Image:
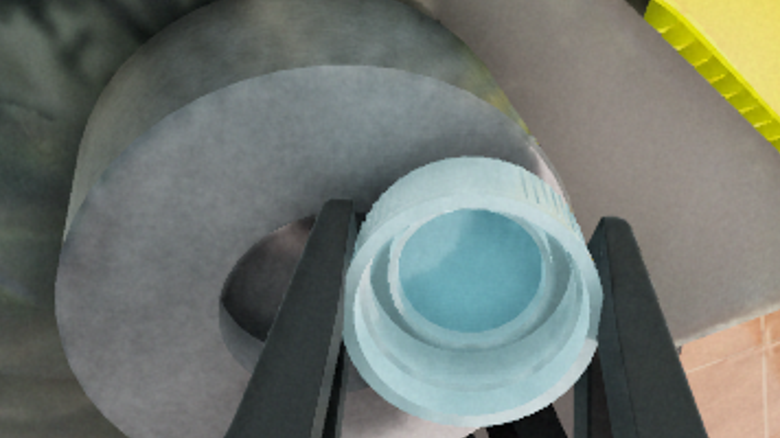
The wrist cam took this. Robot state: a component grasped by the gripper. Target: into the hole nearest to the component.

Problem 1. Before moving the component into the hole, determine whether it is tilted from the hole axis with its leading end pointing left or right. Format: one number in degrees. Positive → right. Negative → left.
11
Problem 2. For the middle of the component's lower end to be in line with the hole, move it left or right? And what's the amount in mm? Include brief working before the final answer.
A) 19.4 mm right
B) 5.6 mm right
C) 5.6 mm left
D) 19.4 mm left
Leading end at [470, 260], hole at [337, 309]
Gap along the axis ≈ 5.8 mm
Pushed straight in, it lands at [459, 236]
Its miss has a component of 138.7 px right
Scale that way ≈ 7.15 px/mm
Offset = 138.7 / 7.15 = 19.4 mm
=> D
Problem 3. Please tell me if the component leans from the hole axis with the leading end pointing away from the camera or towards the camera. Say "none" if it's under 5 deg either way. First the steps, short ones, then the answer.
Leading end at [470, 260]
10 mm back along its center line: [471, 294]
If it were straight, that would be at [490, 304]
The difference has a component of 13.6 px towards the camera
At about 6.1 px/mm, that's 13.6 / 6.1 = 2.2 mm
Its tail end leans asin(2.2 / 10) = 13° that way, so its leading end points away from the camera
=> away
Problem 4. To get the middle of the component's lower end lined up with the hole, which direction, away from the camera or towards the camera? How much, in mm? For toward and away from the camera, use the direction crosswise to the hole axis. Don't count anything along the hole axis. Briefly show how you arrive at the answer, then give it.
Leading end at [470, 260], hole at [337, 309]
Gap along the axis ≈ 5.8 mm
Pushed straight in, it lands at [459, 236]
Its miss has a component of 29.8 px towards the camera
Scale that way ≈ 5.68 px/mm
Offset = 29.8 / 5.68 = 5.2 mm
=> away, 5.2 mm
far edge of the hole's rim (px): [368, 387]
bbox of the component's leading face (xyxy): [358, 154, 580, 355]
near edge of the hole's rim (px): [301, 218]
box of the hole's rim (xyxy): [218, 212, 448, 394]
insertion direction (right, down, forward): [-0.26, -0.56, 0.79]
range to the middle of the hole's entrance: 13.1 cm
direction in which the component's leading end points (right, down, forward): [-0.03, -0.42, 0.91]
